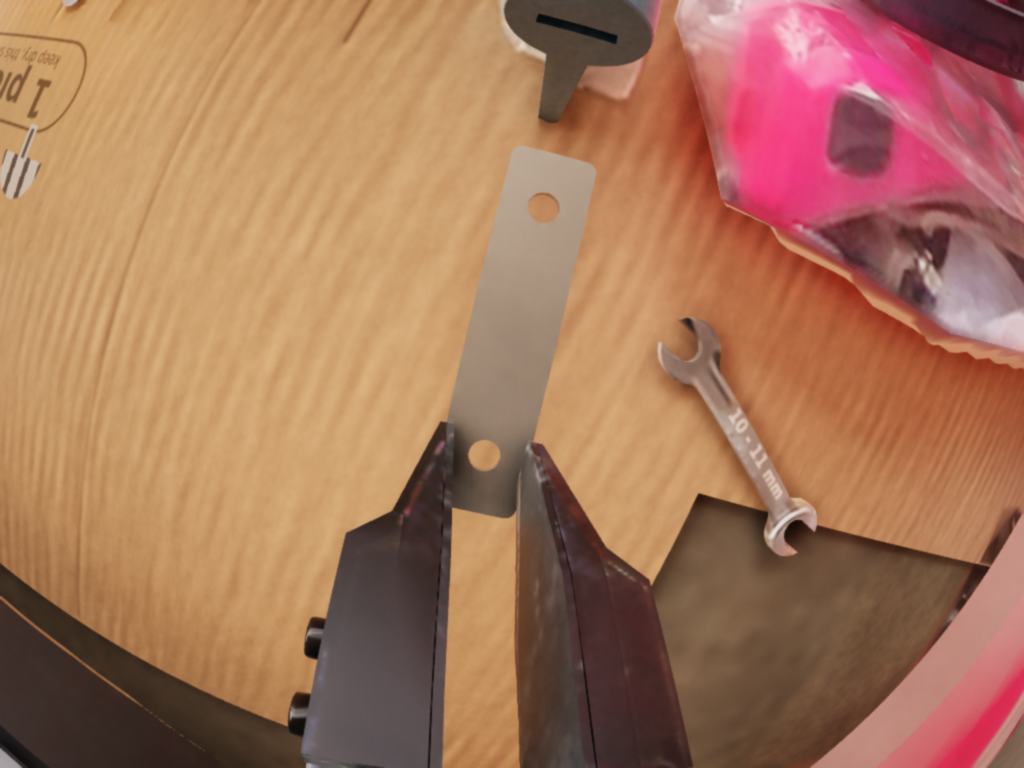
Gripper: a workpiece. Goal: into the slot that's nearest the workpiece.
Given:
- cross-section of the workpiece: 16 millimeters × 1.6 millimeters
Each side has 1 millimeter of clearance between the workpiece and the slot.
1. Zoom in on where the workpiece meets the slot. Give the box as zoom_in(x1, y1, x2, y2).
zoom_in(390, 0, 940, 550)
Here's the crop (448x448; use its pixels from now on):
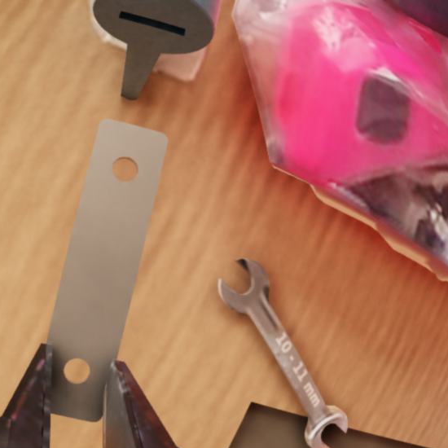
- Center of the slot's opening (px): (152, 23)
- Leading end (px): (135, 126)
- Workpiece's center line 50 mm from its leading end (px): (84, 340)
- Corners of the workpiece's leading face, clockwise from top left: (101, 116), (169, 134), (167, 136), (101, 119)
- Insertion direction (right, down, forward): [0.25, -0.96, -0.14]
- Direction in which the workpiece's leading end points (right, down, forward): [0.23, -0.97, -0.07]
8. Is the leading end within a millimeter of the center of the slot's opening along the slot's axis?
No
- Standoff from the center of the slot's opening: 33 mm
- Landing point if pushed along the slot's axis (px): (165, 15)
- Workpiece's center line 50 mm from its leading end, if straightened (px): (80, 336)
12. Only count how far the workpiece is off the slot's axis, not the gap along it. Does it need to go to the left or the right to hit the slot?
left
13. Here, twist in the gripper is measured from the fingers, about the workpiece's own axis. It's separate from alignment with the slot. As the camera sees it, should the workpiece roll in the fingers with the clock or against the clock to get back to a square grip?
with the clock
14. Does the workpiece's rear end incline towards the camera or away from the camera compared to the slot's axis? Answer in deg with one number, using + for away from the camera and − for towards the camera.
-3.8
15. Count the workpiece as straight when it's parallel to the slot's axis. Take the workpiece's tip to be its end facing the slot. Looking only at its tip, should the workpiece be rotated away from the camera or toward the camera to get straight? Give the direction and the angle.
Toward the camera, 3.8°
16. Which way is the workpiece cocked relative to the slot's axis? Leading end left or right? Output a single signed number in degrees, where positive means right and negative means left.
-1.1
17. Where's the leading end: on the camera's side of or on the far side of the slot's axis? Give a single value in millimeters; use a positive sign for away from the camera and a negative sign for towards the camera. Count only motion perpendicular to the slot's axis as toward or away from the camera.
-5
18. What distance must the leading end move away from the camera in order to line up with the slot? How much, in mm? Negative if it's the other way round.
5
